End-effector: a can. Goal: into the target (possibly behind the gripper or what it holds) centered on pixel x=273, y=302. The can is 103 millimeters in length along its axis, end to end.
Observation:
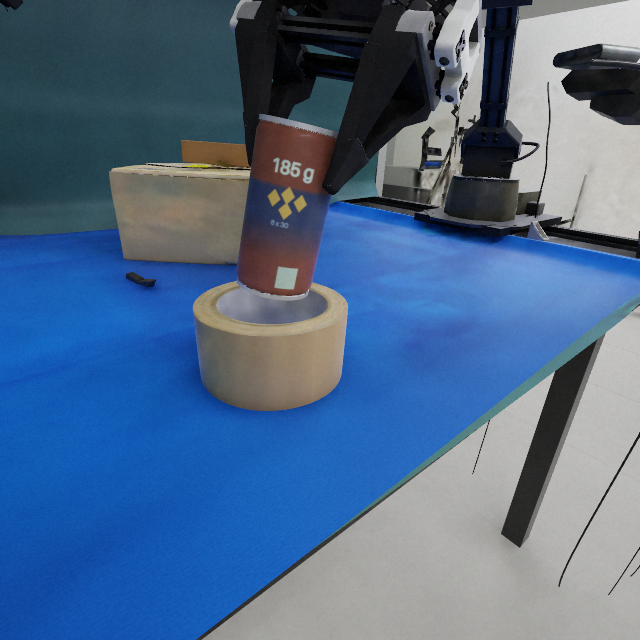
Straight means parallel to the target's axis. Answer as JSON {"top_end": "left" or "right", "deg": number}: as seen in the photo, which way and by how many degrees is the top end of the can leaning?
{"top_end": "right", "deg": 10}
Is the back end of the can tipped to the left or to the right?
right
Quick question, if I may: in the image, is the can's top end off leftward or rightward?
It is off 10° rightward.
